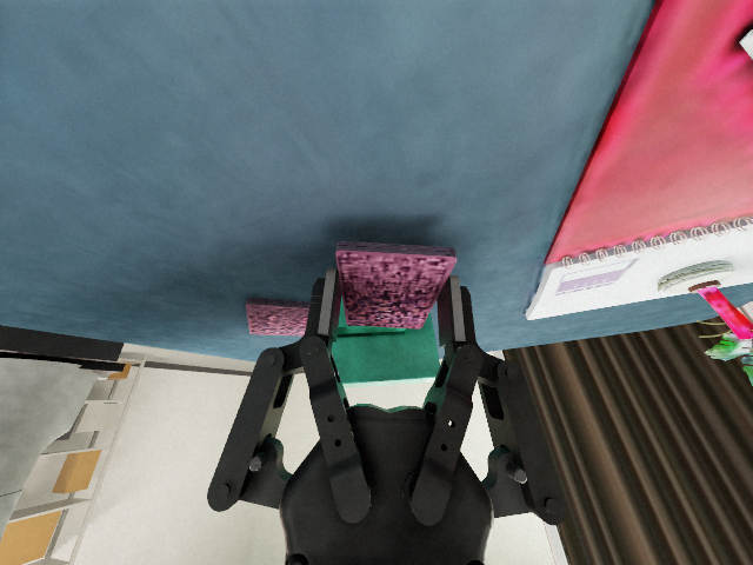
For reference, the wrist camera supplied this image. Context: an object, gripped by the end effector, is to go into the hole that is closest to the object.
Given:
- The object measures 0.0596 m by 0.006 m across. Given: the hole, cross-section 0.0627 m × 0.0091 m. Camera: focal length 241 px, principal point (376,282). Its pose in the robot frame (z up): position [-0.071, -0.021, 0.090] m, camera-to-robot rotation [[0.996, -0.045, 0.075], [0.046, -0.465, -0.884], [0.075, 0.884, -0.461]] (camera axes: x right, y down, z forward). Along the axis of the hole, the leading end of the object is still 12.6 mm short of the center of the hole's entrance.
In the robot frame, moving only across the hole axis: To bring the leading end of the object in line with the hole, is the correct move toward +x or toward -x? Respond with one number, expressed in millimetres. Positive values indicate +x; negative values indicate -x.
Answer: -8
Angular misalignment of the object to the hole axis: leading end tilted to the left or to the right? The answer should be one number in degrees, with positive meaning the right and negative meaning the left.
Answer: 3.8
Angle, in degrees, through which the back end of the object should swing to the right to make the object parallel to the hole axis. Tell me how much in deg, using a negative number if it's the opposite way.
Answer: 3.8
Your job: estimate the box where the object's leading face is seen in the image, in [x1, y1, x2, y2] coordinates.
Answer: [346, 318, 420, 329]
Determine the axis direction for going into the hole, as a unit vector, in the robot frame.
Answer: [-0.04, -1.00, 0.00]
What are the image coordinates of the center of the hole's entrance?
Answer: (373,330)
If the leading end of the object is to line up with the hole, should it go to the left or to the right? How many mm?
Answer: left, 7 mm
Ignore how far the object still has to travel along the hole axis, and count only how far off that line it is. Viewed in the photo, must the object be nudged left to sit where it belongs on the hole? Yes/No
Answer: Yes
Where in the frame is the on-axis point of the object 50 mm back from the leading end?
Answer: (389,291)
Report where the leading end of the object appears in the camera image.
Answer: (384,323)
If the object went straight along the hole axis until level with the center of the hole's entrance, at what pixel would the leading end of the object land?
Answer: (382,328)
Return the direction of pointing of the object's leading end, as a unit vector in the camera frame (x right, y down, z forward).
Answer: [-0.04, 0.55, 0.84]
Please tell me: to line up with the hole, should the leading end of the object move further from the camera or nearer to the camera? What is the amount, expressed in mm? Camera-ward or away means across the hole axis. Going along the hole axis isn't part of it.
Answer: nearer, 4 mm
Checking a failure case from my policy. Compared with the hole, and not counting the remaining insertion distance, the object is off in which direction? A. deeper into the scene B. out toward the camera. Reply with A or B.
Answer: A
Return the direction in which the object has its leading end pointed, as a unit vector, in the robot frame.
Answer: [-0.01, -1.00, 0.09]
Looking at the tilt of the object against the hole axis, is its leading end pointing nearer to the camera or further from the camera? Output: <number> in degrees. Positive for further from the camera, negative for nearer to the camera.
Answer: -4.3
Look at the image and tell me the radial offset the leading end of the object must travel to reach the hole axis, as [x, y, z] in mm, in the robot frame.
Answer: [-7.8, 0.3, 1.6]
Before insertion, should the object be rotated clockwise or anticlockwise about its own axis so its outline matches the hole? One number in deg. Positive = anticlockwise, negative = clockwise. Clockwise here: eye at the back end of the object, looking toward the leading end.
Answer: 6.7
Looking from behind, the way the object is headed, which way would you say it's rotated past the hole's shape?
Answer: Clockwise.
